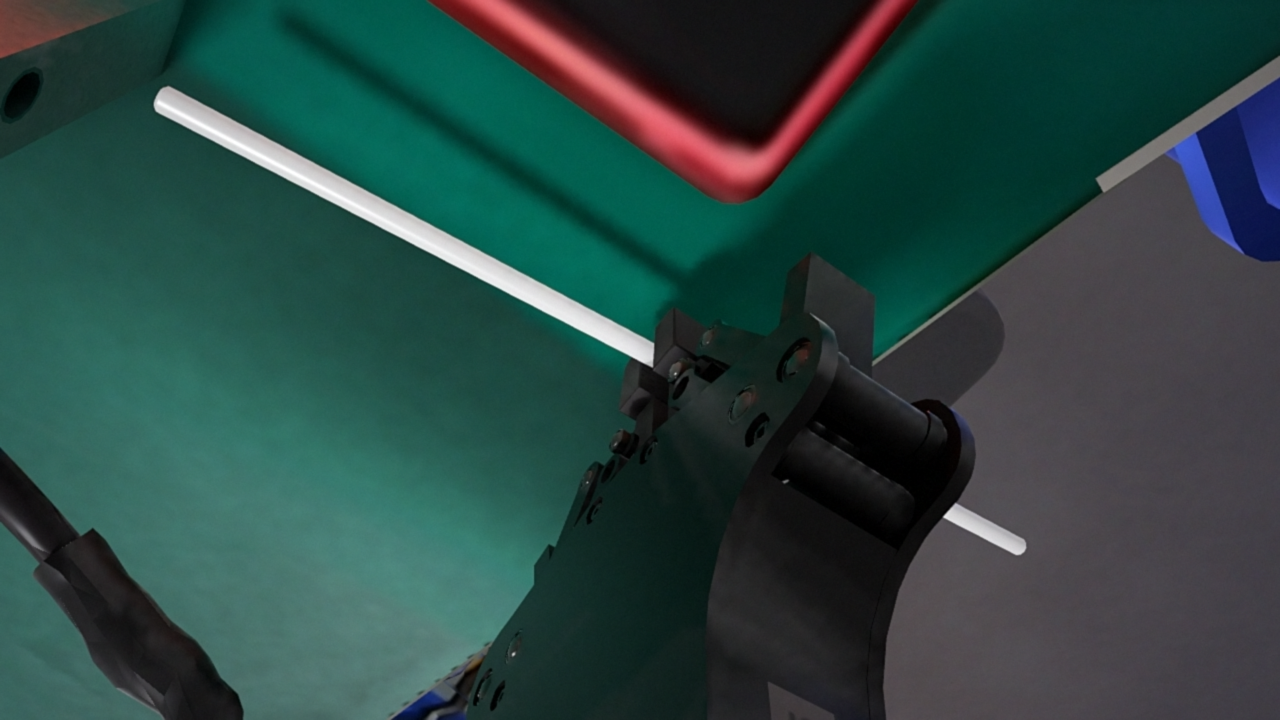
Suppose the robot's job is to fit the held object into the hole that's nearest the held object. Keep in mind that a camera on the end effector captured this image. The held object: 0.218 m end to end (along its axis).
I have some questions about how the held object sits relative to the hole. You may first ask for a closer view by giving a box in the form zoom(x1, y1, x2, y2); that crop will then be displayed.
zoom(0, 0, 470, 470)
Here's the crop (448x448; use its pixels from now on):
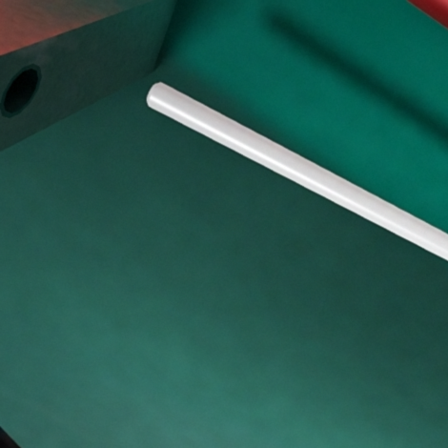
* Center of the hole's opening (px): (21, 91)
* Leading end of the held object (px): (151, 92)
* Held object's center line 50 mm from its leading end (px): (421, 233)
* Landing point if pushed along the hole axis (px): (88, 56)
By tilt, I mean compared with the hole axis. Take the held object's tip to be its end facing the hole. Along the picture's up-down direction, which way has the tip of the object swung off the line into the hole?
Downward
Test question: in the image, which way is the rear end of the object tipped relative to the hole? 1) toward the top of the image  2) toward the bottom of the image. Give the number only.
1
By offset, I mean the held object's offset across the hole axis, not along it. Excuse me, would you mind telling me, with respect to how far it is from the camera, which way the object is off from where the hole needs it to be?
Too far from the camera
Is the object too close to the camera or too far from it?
Too far
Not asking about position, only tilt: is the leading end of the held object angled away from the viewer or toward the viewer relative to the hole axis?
Toward
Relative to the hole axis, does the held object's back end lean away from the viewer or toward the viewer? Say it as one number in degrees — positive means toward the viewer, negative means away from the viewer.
-3
